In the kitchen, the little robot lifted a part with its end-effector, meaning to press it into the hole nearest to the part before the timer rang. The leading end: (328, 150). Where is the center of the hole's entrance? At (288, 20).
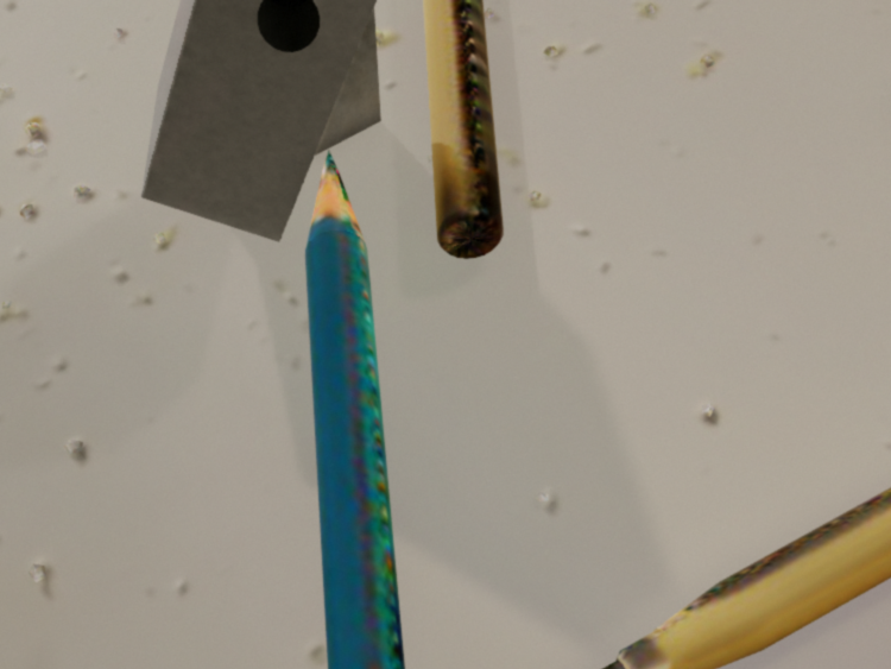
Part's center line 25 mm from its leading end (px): (339, 304)
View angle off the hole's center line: 24.1°
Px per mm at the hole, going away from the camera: 7.1
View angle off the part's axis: 42.1°
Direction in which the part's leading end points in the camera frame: [-0.07, -0.90, 0.43]
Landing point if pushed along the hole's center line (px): (323, 35)
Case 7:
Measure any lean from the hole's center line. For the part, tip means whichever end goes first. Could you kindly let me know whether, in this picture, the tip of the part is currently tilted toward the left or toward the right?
The tip is tilted toward the left.
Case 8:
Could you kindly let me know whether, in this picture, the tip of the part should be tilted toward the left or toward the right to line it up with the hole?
The tip should be tilted toward the right.
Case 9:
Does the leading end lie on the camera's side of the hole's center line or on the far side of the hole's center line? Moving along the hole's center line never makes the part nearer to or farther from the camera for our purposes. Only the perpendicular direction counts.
Far side
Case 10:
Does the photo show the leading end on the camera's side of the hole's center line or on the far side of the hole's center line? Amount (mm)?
2.2 mm to the far side
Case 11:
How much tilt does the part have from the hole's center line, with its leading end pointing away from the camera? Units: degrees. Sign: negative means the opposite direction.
-12.0
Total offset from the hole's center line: 5.5 mm
